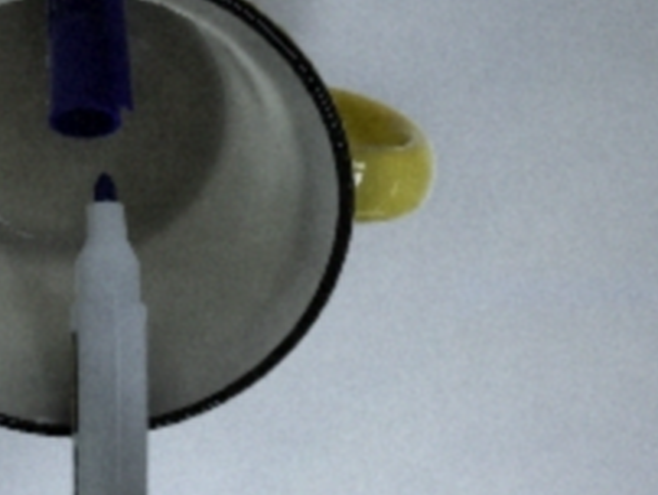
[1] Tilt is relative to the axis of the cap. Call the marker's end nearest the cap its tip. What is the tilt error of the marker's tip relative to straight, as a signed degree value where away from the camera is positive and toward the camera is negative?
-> -7°
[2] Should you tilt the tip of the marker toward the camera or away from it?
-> away
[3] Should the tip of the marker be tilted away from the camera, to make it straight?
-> Yes
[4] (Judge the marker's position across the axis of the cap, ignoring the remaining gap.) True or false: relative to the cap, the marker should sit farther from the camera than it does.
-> True
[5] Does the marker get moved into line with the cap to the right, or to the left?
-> left
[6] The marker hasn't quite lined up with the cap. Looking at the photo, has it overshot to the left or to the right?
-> It has overshot to the right.
